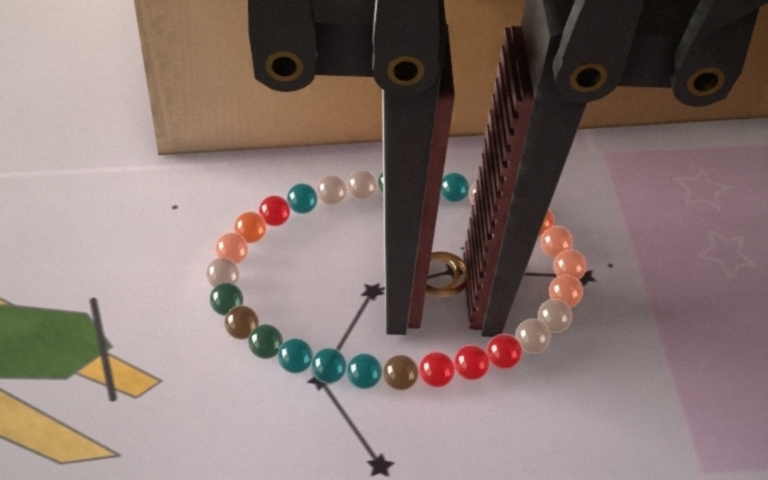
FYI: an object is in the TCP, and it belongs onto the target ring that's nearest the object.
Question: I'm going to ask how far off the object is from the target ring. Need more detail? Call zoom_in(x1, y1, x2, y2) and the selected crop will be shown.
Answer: zoom_in(400, 240, 520, 360)
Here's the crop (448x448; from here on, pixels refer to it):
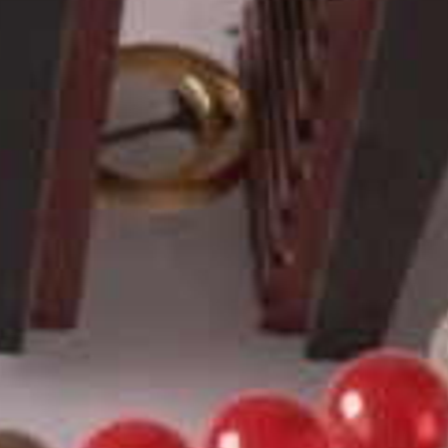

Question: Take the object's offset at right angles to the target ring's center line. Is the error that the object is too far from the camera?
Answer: No

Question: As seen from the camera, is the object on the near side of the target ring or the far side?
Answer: near

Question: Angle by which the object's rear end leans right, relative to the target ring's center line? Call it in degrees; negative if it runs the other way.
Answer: 4
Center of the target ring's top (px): [121, 111]
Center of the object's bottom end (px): [161, 137]
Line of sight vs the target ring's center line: 40°
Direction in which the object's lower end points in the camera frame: [-0.06, 0.66, 0.75]
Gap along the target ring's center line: 2 mm
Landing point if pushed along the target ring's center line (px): [160, 153]
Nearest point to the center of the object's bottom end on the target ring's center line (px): [121, 95]
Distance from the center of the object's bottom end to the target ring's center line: 4 mm
